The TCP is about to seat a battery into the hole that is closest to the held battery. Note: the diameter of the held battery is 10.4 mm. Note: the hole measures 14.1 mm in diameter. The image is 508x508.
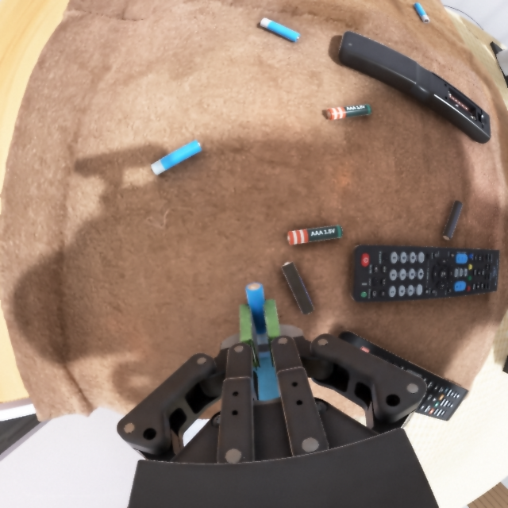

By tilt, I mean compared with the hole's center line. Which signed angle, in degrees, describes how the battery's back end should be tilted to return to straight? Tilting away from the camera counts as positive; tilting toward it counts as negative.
+21°

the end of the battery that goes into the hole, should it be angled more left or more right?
left
